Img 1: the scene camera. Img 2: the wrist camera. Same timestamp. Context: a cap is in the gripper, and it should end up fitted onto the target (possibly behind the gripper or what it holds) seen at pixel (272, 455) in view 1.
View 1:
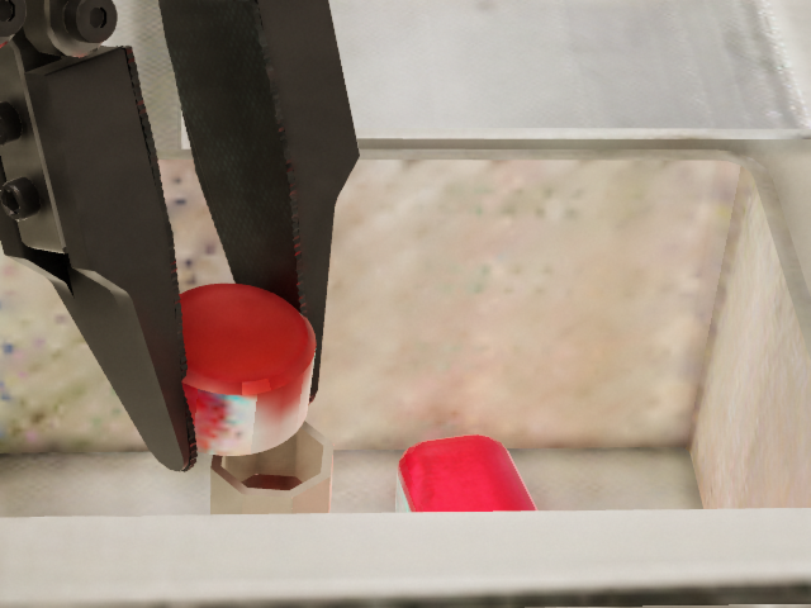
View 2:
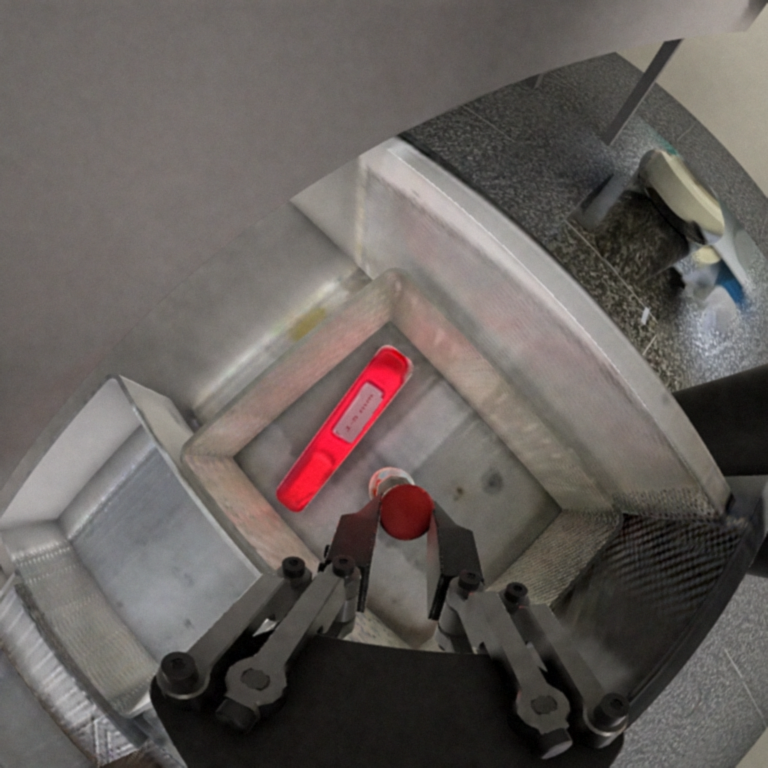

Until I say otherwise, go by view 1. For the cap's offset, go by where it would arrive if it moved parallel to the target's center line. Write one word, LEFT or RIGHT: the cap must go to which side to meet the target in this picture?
RIGHT
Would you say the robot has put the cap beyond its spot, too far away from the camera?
Yes
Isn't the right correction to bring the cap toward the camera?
Yes
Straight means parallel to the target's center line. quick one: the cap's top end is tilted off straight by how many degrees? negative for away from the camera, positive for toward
+2°
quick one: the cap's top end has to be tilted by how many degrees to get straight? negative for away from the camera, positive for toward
-2°
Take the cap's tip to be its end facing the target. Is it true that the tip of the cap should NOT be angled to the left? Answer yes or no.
yes
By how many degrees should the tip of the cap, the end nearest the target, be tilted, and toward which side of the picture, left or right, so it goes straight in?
3° to the right
